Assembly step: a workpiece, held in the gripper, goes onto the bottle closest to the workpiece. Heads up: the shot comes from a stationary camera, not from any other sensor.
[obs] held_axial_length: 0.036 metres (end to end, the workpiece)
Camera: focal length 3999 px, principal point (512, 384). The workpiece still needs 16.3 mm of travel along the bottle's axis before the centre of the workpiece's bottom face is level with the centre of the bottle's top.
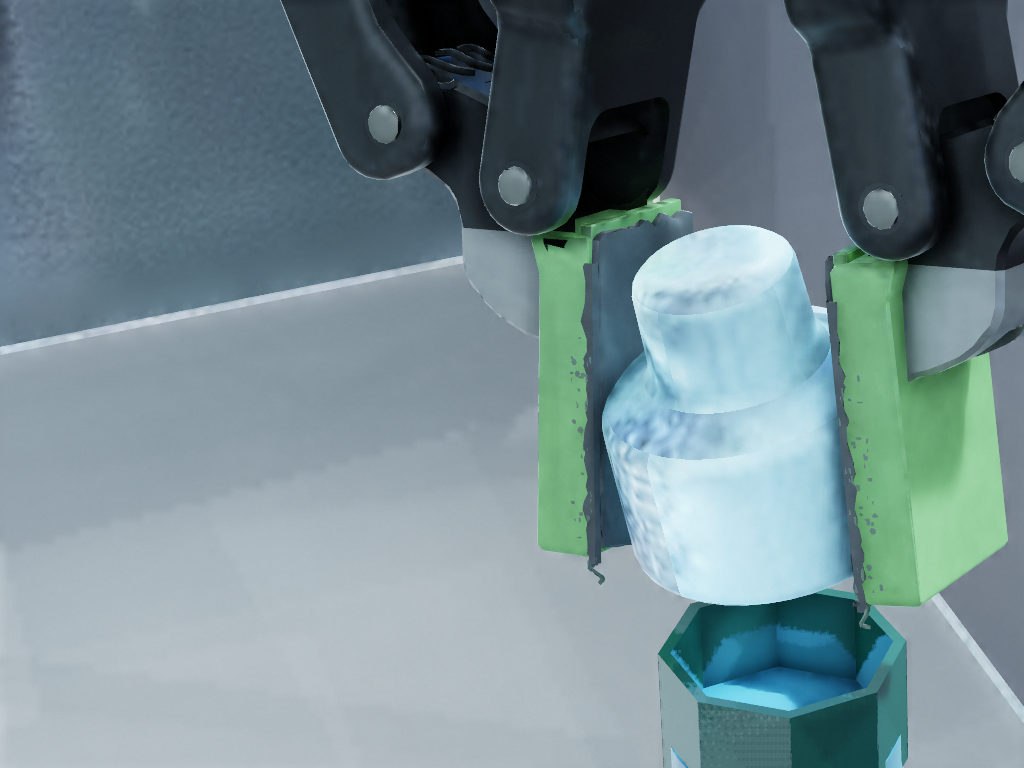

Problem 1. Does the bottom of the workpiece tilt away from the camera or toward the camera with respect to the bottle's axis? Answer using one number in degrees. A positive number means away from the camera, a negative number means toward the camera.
1
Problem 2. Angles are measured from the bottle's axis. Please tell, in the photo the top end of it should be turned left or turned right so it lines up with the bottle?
right
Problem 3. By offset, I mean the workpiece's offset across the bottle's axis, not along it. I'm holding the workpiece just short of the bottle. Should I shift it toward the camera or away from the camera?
I should shift it toward the camera.
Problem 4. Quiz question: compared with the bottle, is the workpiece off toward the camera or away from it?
Away from it
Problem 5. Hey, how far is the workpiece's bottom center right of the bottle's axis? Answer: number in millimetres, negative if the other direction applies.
0.4
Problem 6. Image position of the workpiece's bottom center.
(780, 523)
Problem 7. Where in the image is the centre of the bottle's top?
(781, 647)
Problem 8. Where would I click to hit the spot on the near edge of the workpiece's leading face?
(784, 607)
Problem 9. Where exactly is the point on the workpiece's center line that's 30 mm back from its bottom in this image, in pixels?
(722, 307)
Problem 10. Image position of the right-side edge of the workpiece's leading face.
(926, 494)
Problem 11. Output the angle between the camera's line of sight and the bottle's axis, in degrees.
56 degrees
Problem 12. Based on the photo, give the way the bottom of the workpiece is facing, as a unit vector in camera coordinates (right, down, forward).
[0.25, 0.83, 0.49]
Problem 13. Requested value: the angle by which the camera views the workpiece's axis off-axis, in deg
58 degrees
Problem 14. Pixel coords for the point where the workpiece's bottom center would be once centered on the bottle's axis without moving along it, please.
(777, 531)
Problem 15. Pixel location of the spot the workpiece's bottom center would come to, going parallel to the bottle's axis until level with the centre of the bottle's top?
(784, 639)
